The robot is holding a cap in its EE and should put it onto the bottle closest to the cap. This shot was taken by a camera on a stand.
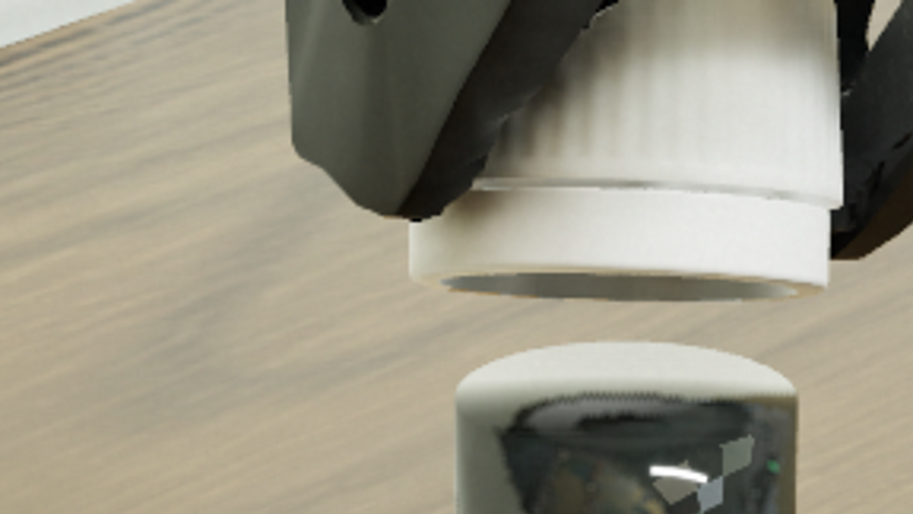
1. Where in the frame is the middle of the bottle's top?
[626, 396]

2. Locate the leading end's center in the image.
[618, 287]

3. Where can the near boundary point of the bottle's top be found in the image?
[626, 456]

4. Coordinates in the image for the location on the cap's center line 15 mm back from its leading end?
[624, 71]

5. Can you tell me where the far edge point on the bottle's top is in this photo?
[626, 340]

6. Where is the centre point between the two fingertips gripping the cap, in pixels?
[570, 219]

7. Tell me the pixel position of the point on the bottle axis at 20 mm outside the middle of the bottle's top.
[628, 121]

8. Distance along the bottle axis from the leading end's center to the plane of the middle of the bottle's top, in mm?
8.2 mm

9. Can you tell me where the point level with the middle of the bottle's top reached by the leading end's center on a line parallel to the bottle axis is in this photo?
[617, 400]

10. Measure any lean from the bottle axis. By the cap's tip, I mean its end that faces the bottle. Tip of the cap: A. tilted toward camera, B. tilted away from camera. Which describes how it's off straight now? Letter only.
A

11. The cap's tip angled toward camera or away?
toward

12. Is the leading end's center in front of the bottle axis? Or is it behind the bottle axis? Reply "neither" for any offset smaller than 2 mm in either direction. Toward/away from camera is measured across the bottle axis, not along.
neither

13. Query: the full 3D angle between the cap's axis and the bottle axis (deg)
23°
